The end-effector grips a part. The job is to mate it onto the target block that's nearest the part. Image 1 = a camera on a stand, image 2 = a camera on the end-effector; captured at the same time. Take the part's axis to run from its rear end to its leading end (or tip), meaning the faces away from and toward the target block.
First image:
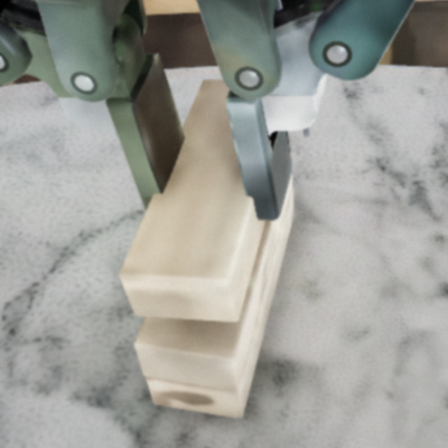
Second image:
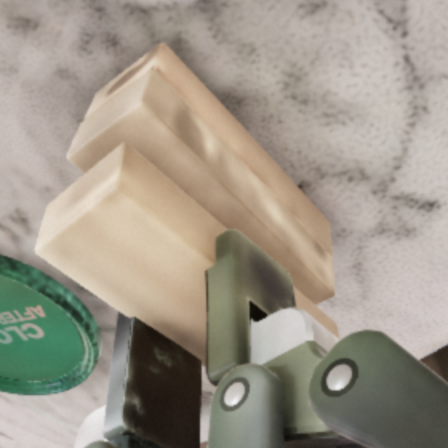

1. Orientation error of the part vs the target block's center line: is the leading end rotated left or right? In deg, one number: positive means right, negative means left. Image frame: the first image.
5
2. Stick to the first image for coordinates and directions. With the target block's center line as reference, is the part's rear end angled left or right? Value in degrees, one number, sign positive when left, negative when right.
5
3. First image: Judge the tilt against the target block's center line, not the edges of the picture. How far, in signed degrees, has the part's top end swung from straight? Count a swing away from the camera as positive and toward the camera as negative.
+4°
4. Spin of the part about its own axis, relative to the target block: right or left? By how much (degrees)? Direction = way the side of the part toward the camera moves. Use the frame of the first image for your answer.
Right, 1°
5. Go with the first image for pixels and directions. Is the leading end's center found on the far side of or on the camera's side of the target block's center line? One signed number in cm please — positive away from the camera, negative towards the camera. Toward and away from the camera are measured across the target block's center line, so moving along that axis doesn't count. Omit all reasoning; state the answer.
0.05
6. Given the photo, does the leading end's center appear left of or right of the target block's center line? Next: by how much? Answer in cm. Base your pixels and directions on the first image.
Right, 0.15 cm
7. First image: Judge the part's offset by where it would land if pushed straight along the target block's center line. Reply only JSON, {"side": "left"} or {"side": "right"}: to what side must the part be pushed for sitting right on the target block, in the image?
{"side": "left"}
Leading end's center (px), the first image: (223, 206)
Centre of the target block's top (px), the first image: (221, 236)
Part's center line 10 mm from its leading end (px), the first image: (216, 178)
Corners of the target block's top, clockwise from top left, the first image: (211, 140), (293, 150), (234, 362), (130, 346)
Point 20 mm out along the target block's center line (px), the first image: (214, 184)
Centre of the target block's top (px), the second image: (210, 233)
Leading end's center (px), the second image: (205, 271)
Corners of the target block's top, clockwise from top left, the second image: (61, 158), (140, 98), (338, 296), (261, 329)
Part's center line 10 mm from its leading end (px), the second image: (206, 303)
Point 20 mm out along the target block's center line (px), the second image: (203, 296)
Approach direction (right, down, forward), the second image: [0.07, -0.67, 0.74]
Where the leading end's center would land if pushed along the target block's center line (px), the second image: (209, 237)
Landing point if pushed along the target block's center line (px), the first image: (226, 234)
